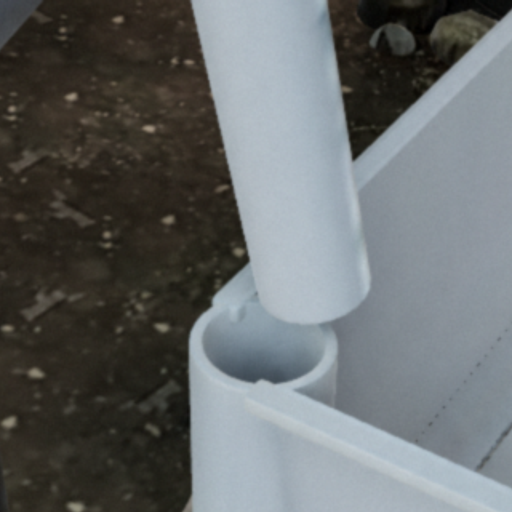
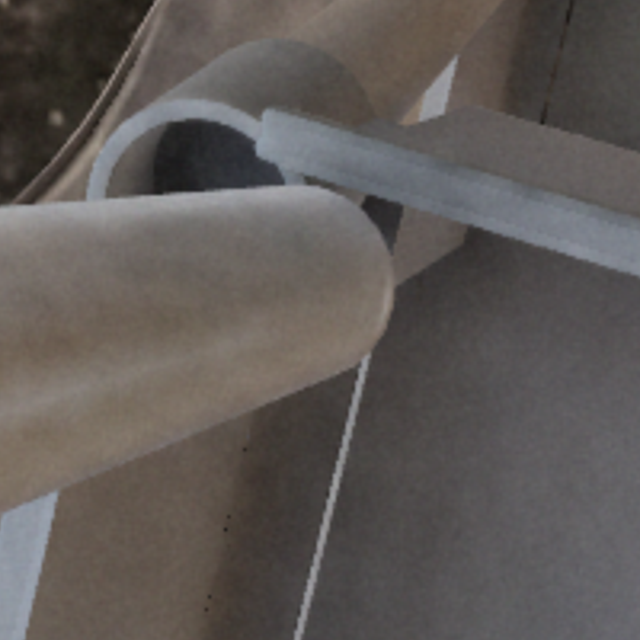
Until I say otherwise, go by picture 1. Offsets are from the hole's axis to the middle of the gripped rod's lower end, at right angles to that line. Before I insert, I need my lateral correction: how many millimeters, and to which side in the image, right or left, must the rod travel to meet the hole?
6 mm, left

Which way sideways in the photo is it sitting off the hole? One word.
right

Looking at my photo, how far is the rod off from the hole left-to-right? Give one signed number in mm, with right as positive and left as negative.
+6 mm

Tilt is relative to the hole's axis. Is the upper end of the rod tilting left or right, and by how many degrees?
Left, 11 degrees

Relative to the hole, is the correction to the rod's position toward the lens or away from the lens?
Toward the lens

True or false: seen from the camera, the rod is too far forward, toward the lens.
False

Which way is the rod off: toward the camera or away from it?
Away from the camera, 7 mm.
